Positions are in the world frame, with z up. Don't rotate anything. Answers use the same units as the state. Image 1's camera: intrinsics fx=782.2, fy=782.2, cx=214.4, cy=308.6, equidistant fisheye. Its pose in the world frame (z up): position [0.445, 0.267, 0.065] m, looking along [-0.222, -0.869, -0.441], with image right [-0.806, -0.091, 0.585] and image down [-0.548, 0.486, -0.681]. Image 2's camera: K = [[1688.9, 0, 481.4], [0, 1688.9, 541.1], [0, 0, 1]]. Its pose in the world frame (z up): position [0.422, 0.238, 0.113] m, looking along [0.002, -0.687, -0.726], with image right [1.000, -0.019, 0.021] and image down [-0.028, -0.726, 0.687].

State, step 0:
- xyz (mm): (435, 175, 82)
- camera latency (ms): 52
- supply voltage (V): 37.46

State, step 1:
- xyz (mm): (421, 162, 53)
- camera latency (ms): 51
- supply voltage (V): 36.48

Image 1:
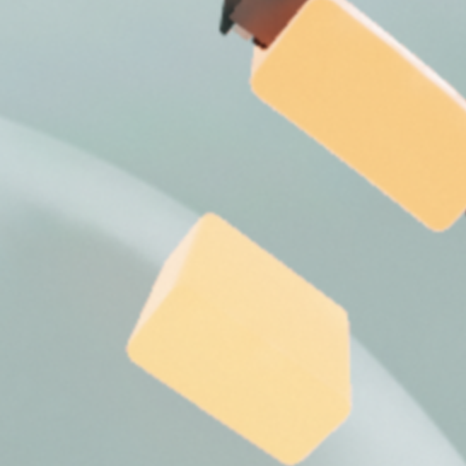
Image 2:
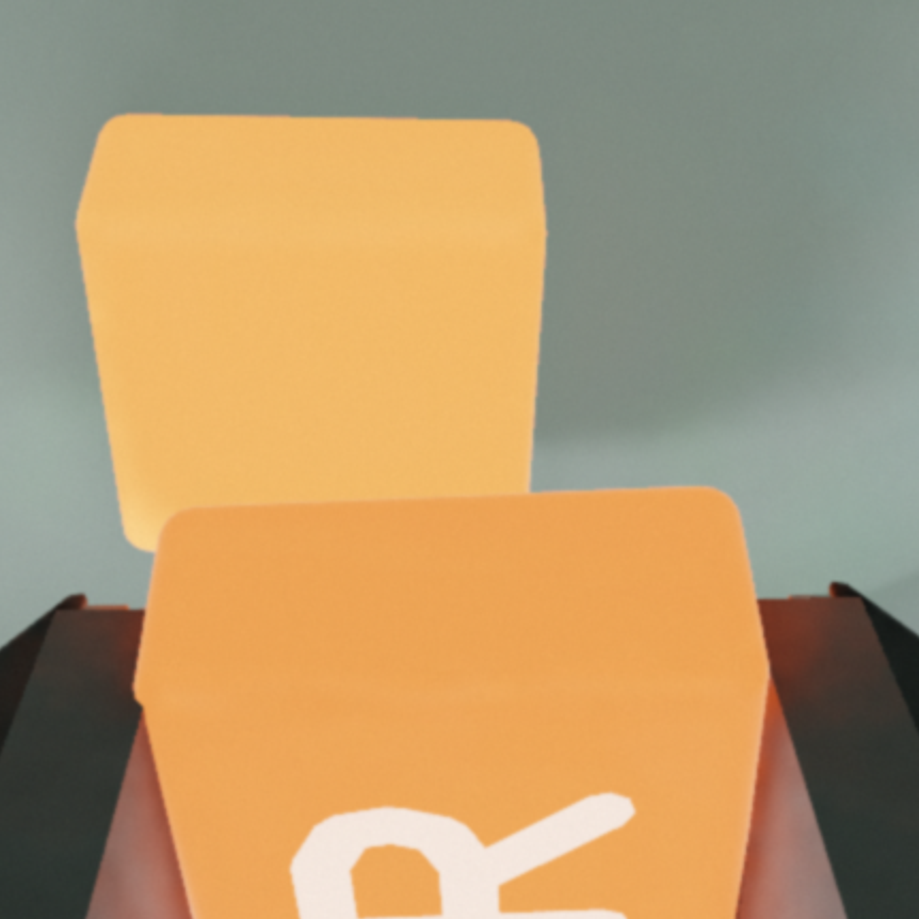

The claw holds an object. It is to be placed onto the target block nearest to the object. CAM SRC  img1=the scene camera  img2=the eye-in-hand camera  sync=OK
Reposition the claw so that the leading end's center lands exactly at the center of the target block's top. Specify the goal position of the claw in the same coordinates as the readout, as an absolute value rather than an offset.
(411, 162, 27)
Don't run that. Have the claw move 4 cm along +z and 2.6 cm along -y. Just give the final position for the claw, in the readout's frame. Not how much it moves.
(421, 136, 93)
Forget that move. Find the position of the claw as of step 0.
(435, 175, 82)
